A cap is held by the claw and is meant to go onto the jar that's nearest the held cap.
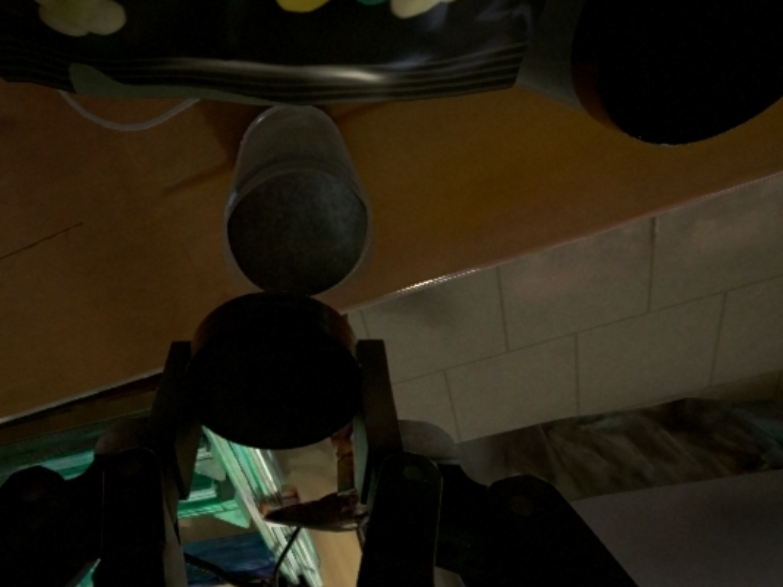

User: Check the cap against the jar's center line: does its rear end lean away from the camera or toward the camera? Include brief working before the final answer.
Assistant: If it were straight, the cap would be seen about 35° from end-on
It's seen about 42° from end-on
Its rear end leans 42 - 35 = 7° away from the camera, so its leading end points toward the camera
Answer: Away
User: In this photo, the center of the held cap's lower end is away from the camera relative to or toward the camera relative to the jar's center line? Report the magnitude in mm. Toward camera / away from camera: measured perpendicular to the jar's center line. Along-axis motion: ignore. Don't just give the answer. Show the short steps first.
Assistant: Leading end at (273, 360), jar at (297, 238)
Gap along the axis ≈ 23.9 mm
Pushed straight on, it lands at (274, 315)
Its miss has a component of 76.0 px away from the camera
Scale that way ≈ 3.2 px/mm
Offset = 76.0 / 3.2 = 23.8 mm
Answer: 23.8 mm away
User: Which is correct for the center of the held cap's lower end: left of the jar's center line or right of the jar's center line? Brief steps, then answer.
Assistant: Leading end at (273, 360), jar at (297, 238)
Gap along the axis ≈ 23.9 mm
Pushed straight on, it lands at (274, 315)
Its miss has a component of 24.8 px left
Scale that way ≈ 3.49 px/mm
Offset = 24.8 / 3.49 = 7.1 mm
Answer: Left
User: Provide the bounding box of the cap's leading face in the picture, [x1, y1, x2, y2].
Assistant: [189, 289, 359, 416]
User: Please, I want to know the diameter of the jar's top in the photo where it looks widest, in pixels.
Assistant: 137
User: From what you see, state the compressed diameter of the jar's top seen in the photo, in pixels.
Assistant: 129
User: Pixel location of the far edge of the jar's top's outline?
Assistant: (297, 298)
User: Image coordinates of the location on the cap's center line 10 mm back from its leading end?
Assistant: (273, 387)
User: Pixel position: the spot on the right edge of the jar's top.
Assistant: (365, 234)
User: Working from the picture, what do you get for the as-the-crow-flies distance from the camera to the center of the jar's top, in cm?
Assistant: 14.5 cm
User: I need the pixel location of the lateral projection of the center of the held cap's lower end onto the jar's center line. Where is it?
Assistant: (300, 276)
